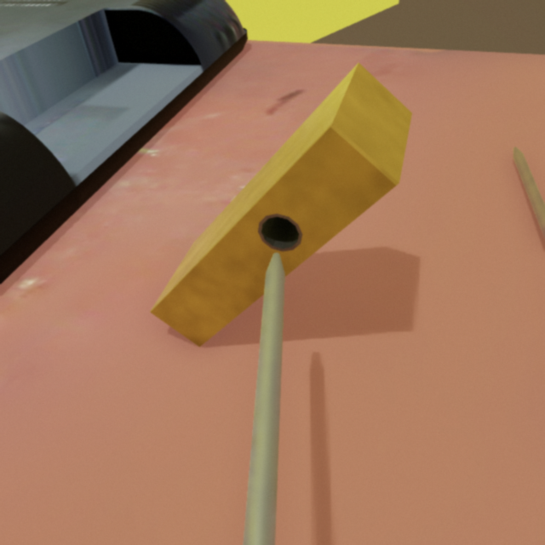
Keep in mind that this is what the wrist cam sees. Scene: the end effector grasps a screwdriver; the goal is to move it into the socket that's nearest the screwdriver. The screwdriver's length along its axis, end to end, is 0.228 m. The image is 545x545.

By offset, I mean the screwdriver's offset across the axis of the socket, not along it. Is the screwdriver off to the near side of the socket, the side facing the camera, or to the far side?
near
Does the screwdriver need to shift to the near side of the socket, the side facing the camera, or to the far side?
far
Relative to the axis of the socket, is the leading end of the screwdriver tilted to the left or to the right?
Left
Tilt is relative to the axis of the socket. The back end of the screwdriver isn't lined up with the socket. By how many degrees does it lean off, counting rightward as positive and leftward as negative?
+11.4°
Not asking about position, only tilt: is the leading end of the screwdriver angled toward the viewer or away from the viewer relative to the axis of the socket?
Away
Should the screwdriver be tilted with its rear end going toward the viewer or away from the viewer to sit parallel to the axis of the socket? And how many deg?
Away, 7.1°
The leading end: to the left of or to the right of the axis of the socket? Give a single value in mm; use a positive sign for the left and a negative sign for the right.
-1
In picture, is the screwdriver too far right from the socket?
Yes
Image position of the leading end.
[276, 255]
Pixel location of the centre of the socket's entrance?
[279, 233]
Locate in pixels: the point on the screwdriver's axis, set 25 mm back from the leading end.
[271, 334]
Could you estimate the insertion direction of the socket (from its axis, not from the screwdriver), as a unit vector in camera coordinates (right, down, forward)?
[0.27, -0.63, 0.73]
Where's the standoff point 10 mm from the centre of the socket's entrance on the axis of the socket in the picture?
[268, 259]
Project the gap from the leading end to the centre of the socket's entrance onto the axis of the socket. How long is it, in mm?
9 mm
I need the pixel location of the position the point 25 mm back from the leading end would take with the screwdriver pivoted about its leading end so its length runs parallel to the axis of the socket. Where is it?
[241, 336]
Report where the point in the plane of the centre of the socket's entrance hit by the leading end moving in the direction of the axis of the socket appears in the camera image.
[286, 231]
